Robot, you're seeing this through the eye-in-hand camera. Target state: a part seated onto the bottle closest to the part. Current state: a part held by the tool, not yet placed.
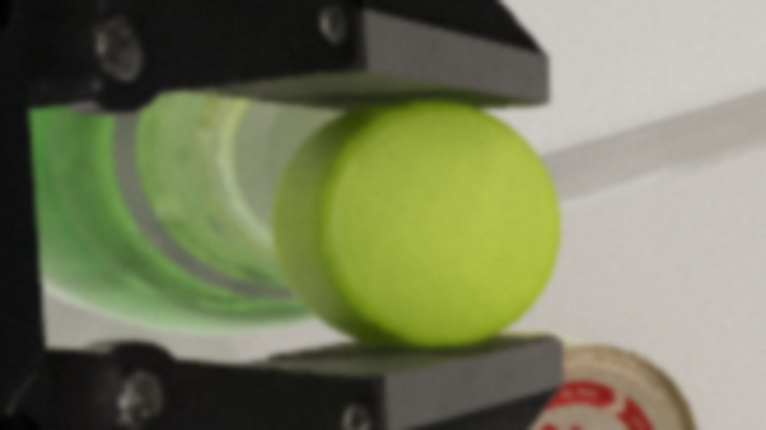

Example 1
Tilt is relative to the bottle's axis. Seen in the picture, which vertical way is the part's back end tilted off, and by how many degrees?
Up, 6°
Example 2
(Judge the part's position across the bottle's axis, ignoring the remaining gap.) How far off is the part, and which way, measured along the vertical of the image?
7.3 mm toward the bottom
